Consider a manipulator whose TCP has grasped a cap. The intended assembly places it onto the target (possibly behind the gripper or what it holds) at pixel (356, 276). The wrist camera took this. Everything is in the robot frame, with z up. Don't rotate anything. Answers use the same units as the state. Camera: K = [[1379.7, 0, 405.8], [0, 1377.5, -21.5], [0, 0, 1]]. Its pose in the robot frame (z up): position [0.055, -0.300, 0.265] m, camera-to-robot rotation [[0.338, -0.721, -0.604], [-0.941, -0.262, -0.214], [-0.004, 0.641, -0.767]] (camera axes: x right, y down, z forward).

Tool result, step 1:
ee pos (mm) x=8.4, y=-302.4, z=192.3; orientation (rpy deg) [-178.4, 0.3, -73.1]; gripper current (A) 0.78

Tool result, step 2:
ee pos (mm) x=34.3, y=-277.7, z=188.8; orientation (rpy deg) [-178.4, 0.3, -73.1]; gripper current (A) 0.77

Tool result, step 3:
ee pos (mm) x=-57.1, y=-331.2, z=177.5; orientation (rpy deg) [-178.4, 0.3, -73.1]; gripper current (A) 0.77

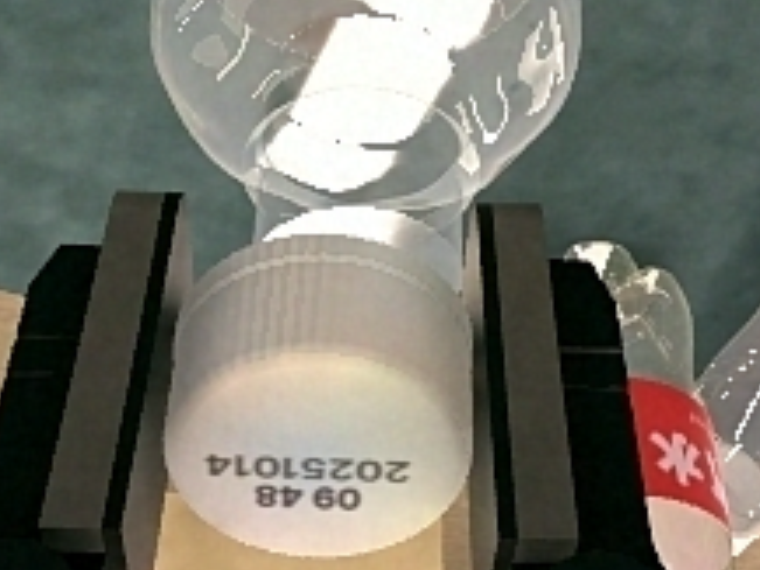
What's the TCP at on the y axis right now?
-331.2
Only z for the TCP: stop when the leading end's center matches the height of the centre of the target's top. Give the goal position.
x=-57.1, y=-331.2, z=160.4
